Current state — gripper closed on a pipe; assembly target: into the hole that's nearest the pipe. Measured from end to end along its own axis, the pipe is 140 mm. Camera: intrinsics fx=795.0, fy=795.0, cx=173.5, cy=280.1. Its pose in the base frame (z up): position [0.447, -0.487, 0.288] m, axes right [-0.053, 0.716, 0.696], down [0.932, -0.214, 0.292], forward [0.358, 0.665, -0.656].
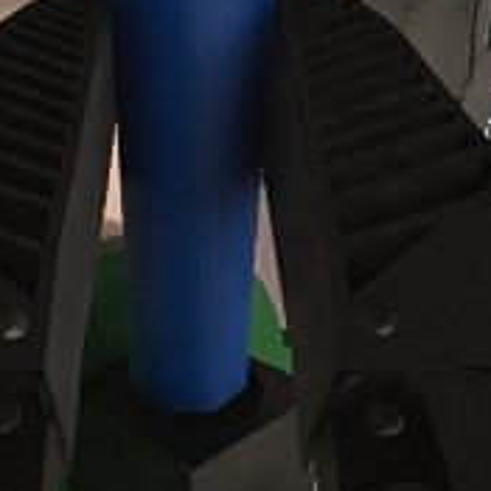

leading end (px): (189,373)
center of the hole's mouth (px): (191,388)
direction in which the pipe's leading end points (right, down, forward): [0.01, 0.77, 0.63]
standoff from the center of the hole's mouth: 5 mm
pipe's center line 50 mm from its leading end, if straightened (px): (191,123)
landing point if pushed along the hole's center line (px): (188,395)

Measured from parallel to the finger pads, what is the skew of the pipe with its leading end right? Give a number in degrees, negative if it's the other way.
0

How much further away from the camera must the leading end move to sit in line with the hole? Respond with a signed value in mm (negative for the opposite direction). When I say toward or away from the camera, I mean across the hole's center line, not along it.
3

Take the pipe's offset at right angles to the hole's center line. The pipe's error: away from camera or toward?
Toward the camera.

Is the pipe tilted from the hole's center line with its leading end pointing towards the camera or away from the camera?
away

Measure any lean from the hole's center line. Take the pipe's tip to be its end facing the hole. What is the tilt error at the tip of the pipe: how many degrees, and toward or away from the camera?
15° away from the camera

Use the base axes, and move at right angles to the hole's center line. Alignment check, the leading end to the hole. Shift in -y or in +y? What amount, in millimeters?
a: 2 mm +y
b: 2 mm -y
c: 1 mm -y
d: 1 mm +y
a

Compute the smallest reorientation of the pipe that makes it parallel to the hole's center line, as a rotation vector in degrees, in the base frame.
[1, -10, -11]

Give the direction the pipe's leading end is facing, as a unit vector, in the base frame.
[0.95, 0.26, -0.18]

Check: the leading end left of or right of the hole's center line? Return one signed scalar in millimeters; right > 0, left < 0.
0
